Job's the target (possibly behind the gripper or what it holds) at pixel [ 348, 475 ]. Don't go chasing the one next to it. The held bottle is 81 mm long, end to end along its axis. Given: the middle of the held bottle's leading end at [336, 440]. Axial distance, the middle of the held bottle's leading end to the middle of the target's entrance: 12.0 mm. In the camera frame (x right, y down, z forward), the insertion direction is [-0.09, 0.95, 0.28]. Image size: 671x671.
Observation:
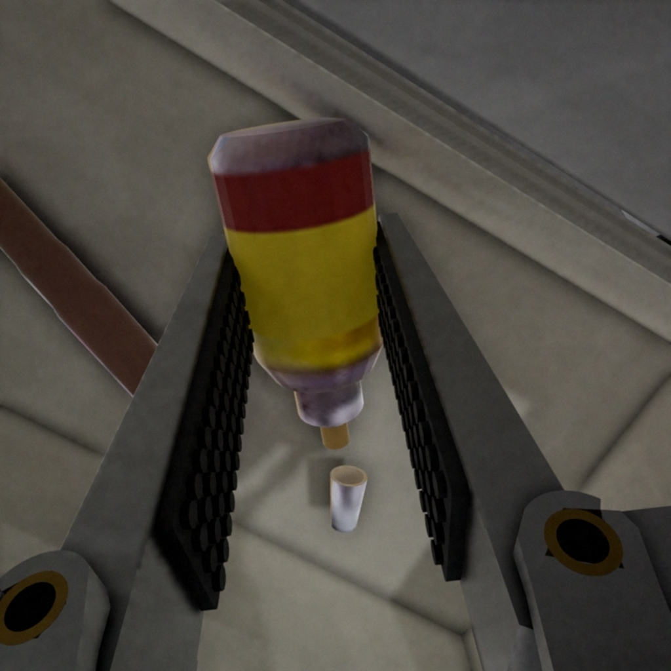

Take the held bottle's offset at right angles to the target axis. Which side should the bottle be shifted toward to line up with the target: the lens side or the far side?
the far side
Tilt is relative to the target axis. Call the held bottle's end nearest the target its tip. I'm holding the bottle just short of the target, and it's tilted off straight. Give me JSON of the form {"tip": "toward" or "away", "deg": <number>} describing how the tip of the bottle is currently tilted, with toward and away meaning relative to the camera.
{"tip": "away", "deg": 12}
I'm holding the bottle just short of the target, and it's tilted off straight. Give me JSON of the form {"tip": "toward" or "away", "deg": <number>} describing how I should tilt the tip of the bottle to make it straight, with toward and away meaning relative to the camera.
{"tip": "toward", "deg": 12}
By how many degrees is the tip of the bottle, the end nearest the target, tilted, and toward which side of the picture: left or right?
12° to the right
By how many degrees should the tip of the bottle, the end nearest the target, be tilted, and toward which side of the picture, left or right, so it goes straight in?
12° to the left
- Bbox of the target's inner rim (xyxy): [333, 467, 364, 484]
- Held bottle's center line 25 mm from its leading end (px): [323, 362]
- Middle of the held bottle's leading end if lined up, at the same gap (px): [353, 438]
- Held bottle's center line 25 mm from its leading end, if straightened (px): [345, 354]
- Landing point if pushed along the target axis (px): [332, 478]
